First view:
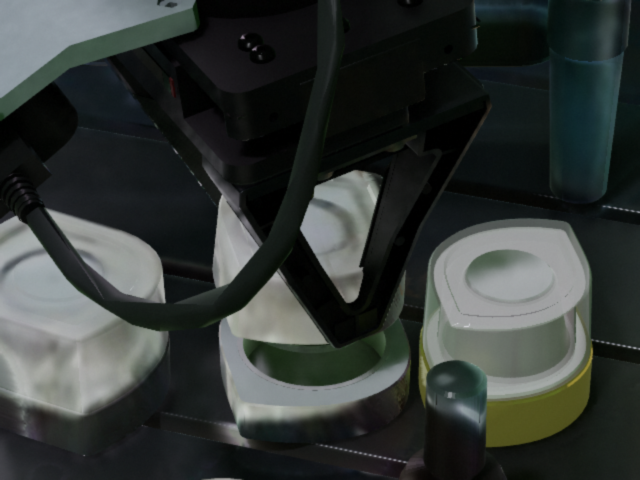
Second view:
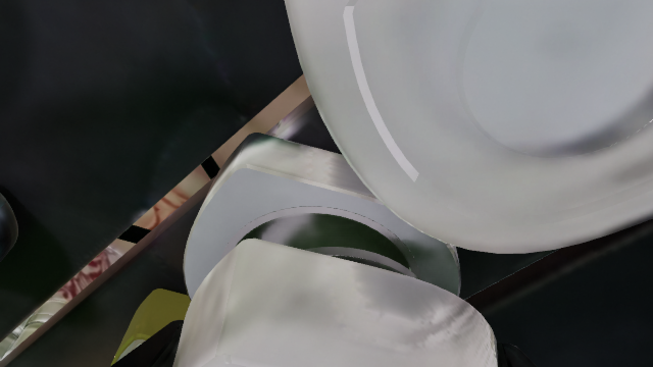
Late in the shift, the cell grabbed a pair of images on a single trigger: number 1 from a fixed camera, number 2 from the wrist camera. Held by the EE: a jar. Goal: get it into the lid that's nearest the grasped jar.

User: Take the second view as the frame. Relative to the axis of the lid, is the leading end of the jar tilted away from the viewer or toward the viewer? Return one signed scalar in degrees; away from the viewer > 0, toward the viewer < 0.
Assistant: -4.5

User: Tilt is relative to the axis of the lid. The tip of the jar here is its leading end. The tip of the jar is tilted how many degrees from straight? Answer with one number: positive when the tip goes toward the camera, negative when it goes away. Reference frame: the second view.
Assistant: +4.5°

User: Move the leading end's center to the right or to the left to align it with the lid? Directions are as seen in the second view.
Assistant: left

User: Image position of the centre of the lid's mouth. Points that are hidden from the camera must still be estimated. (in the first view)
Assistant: (314, 340)

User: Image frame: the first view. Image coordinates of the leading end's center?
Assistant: (305, 313)

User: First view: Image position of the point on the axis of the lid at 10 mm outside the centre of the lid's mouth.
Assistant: (314, 310)

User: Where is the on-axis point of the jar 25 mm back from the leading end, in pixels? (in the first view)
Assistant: (311, 235)

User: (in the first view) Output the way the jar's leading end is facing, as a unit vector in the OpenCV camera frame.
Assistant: [-0.07, 0.83, 0.55]

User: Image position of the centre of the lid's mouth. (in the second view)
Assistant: (318, 288)

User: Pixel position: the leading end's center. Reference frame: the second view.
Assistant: (339, 311)

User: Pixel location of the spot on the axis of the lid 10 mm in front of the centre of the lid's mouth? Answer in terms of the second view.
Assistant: (314, 326)

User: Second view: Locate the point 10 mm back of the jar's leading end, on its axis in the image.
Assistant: (335, 356)

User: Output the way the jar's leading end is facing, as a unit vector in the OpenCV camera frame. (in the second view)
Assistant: [0.08, -0.63, 0.77]

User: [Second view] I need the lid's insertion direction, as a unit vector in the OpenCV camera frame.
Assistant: [0.08, -0.57, 0.82]

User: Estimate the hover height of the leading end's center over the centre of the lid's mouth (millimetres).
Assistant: 6.1 mm

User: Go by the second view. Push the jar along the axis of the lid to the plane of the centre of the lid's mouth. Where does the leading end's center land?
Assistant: (341, 288)

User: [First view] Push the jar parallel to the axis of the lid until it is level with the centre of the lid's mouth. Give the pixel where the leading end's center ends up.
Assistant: (305, 332)

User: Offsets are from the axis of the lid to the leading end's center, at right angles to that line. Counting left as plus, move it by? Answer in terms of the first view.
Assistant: -2.4 mm

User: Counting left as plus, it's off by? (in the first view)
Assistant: 2.4 mm
